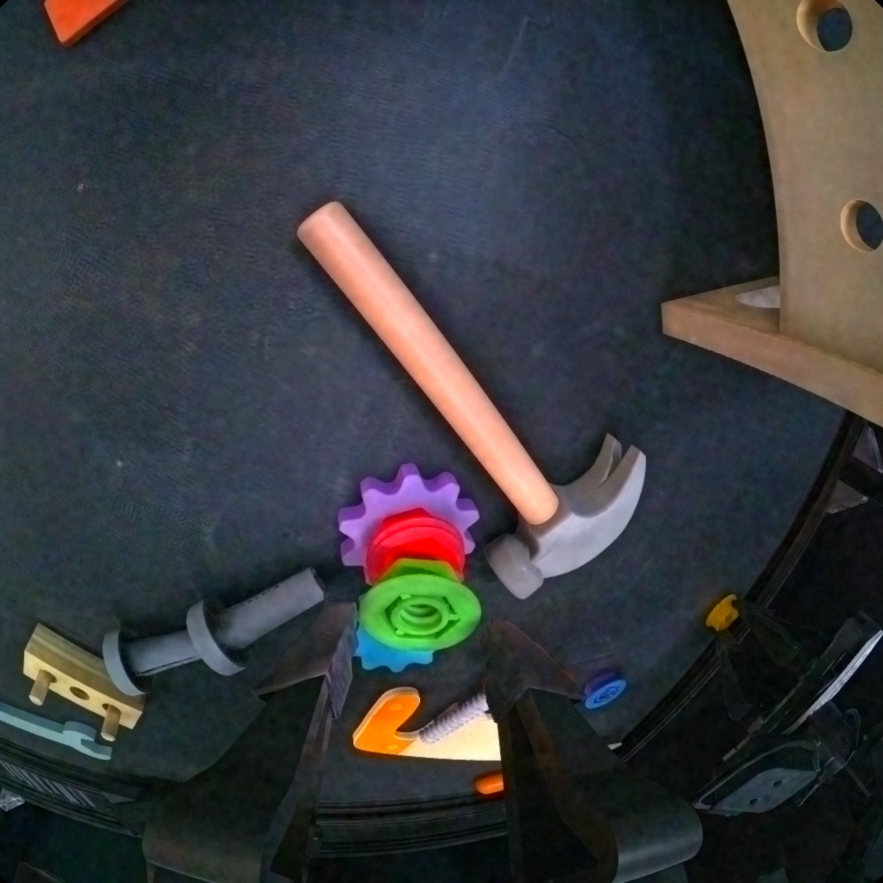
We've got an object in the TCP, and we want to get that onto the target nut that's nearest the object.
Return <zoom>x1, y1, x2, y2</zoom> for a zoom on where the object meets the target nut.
<zoom>290, 470, 460, 640</zoom>
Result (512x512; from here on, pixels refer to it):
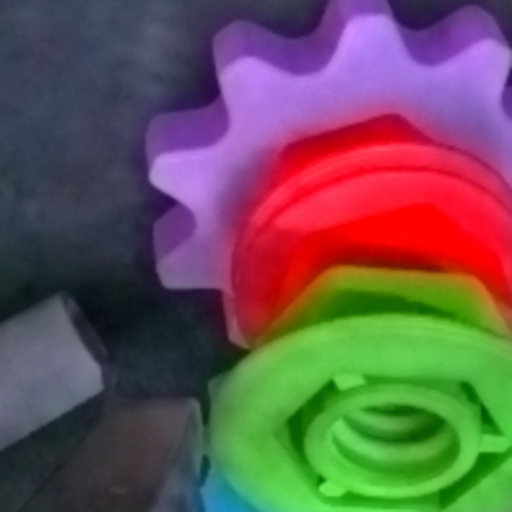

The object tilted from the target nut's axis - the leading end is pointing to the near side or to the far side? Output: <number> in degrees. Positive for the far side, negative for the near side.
0

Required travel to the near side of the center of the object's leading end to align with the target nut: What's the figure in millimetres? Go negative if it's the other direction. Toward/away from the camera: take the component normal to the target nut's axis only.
-7.4

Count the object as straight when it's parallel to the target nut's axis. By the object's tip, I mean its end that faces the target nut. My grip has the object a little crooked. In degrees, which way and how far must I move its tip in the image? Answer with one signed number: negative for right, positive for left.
12°

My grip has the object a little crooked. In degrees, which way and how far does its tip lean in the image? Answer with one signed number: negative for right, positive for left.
-12°

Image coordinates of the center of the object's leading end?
[391, 353]

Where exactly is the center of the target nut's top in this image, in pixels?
[404, 360]

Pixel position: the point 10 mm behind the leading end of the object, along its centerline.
[392, 429]

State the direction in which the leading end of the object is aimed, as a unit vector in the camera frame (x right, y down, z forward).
[-0.04, -0.46, 0.88]

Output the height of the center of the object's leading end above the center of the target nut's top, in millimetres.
5.6 mm

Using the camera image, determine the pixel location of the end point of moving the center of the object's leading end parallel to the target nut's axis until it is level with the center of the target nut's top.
[380, 317]

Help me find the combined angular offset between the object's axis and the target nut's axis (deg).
12°
